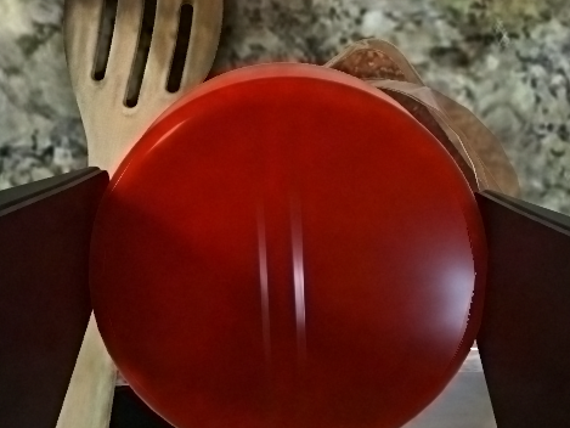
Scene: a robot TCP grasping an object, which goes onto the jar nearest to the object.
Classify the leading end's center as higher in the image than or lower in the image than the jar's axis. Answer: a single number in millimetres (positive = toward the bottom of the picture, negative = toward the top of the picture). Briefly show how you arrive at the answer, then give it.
Leading end at x=283, y=233, jar at x=381, y=224
Gap along the axis ≈ 6.8 mm
Pushed straight on, it lands at x=282, y=227
Its miss has a component of 2.9 px toward the bottom of the picture
Scale that way ≈ 5.6 px/mm
Offset = 2.9 / 5.6 = 0.5 mm
=> +0.5

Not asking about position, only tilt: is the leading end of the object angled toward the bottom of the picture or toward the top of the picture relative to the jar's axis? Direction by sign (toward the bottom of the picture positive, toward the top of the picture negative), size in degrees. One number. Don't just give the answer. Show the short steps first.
Leading end at x=283, y=233
20 mm back along its center line: x=287, y=277
If it were straight, that would be at x=287, y=257
The difference has a component of 21.1 px toward the bottom of the picture
At about 7.16 px/mm, that's 21.1 / 7.16 = 2.9 mm
Its back end leans asin(2.9 / 20) = 8° that way, so its leading end points toward the top of the picture
=> -8
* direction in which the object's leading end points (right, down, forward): [0.02, -0.18, 0.98]
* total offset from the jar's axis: 17.5 mm
